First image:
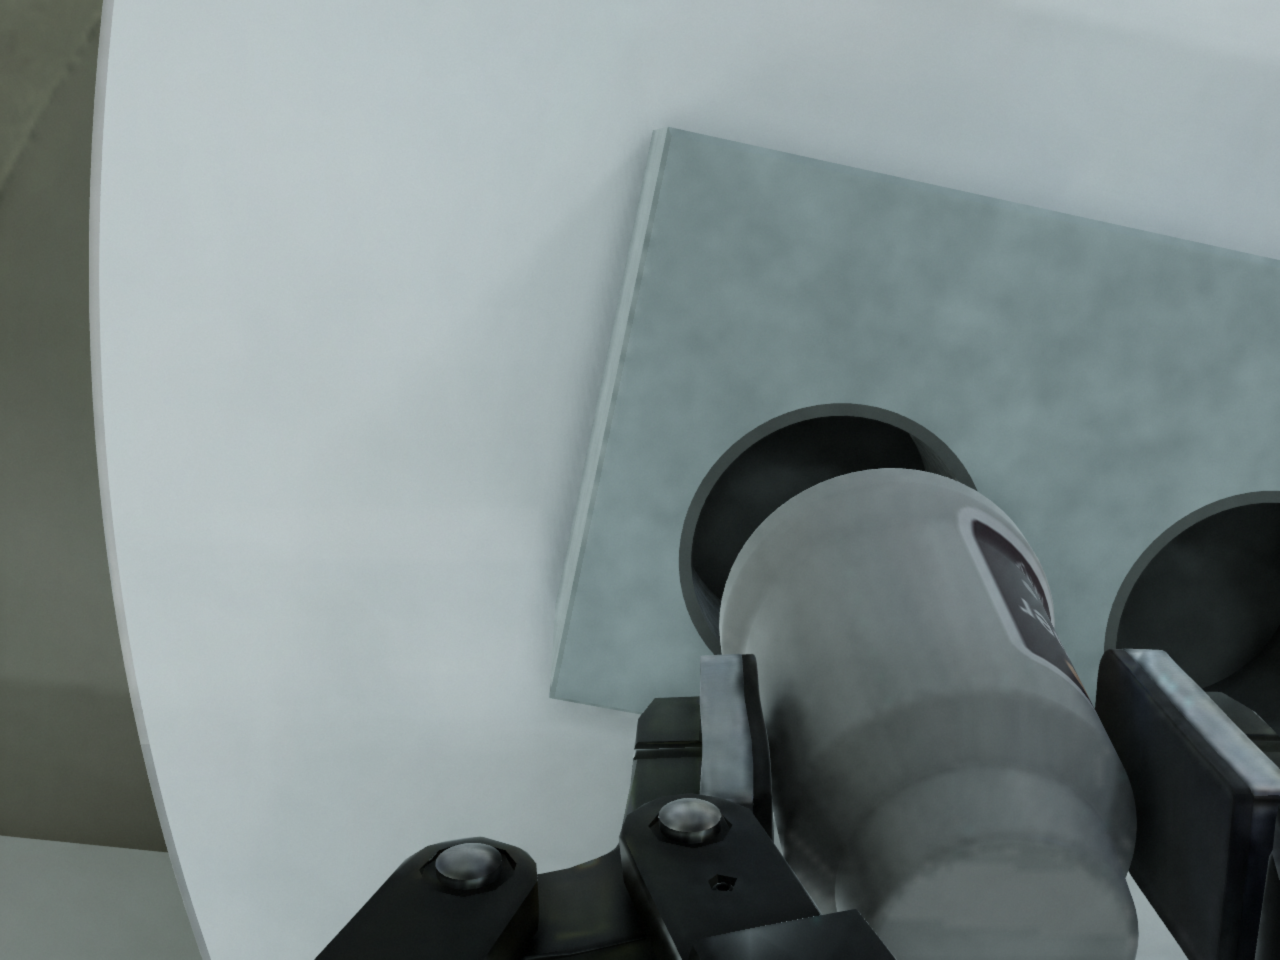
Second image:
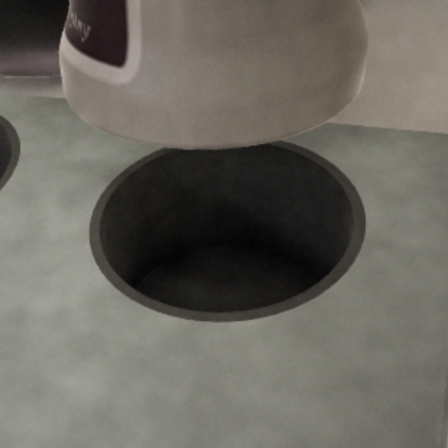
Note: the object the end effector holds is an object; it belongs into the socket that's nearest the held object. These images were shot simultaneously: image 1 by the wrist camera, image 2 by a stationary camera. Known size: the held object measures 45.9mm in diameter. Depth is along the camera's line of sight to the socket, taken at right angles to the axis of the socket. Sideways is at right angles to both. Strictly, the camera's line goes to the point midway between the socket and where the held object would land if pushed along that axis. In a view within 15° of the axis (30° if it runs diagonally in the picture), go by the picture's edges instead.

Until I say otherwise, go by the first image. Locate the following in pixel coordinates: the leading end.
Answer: (879, 616)

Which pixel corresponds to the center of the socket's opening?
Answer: (833, 557)

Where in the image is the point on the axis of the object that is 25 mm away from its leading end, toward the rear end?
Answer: (908, 706)

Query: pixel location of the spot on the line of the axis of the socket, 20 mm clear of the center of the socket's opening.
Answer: (857, 596)

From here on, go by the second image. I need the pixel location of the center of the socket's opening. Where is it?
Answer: (221, 216)

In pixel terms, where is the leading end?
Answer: (207, 78)

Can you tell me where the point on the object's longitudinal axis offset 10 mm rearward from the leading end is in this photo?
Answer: (209, 15)

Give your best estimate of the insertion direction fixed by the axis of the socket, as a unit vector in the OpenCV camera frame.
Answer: [0.18, 0.69, 0.71]

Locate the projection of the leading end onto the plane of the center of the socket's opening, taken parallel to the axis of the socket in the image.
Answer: (214, 217)

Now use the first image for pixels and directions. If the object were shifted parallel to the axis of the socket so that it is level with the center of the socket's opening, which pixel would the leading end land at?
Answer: (841, 555)

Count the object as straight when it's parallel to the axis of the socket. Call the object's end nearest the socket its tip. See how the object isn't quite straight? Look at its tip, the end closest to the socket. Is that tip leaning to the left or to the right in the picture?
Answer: Right

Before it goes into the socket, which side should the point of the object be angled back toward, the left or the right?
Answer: It should be angled back toward the left.

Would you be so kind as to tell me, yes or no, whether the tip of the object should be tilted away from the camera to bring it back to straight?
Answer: Yes

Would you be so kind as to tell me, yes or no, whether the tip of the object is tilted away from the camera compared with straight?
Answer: No

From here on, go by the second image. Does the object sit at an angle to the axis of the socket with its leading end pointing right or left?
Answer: Left

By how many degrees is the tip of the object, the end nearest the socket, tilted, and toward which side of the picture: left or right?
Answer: 4° to the left
